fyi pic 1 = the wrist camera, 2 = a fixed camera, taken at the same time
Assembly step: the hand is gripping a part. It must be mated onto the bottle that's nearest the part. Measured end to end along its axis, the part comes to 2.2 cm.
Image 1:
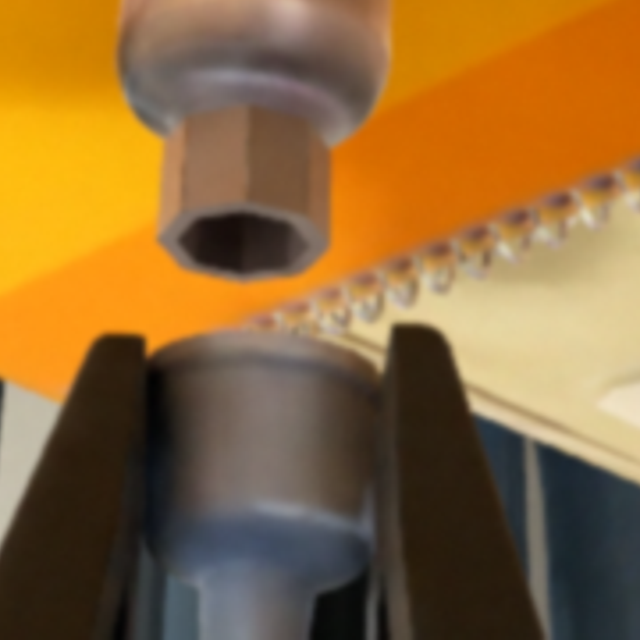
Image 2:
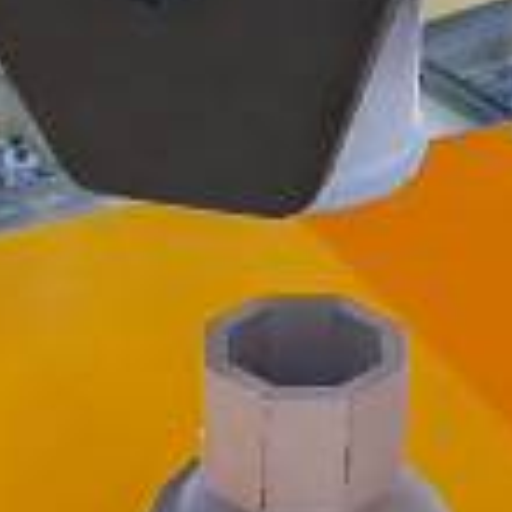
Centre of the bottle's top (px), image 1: [242, 244]
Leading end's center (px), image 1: [260, 379]
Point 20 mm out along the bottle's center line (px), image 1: [232, 499]
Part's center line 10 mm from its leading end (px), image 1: [255, 516]
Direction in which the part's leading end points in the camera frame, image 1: [0.08, -0.85, 0.52]
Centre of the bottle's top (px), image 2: [305, 345]
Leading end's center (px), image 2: [279, 148]
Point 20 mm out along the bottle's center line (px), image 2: [319, 48]
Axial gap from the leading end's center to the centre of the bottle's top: 0.012 m
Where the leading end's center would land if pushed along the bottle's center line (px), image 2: [272, 323]
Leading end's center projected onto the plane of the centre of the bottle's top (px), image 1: [265, 227]

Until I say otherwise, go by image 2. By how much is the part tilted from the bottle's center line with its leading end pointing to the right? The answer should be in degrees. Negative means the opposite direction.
0

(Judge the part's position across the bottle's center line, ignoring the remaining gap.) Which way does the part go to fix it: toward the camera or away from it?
Toward the camera, 2 mm.

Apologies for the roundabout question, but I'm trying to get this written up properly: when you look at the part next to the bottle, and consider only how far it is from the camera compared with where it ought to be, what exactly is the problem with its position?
It's too far from the camera

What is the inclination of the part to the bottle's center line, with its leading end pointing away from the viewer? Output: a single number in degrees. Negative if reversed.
0
